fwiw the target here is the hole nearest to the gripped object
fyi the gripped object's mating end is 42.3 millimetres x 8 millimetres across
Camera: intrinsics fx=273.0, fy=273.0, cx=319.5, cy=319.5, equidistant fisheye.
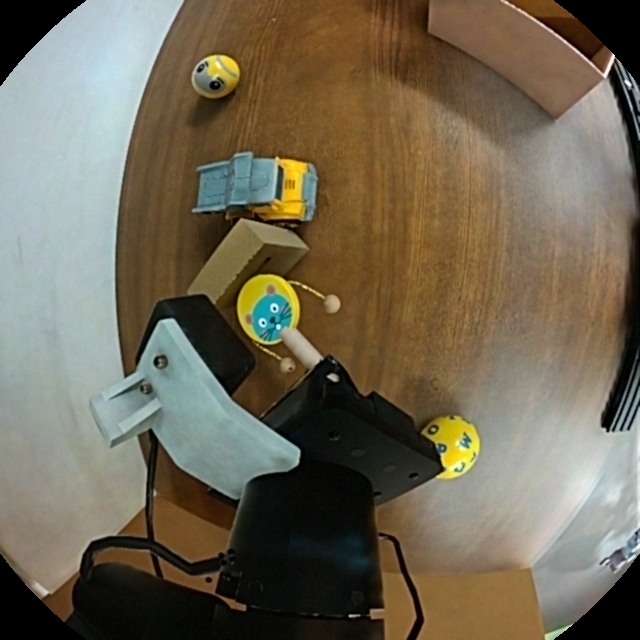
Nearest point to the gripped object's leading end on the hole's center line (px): (254, 279)
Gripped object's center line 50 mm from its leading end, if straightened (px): (288, 334)

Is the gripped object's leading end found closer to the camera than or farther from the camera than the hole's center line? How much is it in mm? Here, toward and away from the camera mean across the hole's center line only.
Can't tell exactly from this view: somewhere between 7.0 mm closer and 4.0 mm farther. A closer look or another angle would help.
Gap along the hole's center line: 3.0 mm
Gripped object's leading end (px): (246, 286)
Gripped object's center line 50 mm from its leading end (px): (288, 333)

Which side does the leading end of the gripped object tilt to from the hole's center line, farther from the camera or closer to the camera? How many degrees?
Farther, 8°

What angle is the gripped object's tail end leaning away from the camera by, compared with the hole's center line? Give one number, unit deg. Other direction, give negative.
-8
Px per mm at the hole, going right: 1.3
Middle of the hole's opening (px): (252, 277)
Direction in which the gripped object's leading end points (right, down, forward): [-0.68, -0.71, 0.16]
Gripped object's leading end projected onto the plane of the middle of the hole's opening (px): (243, 283)
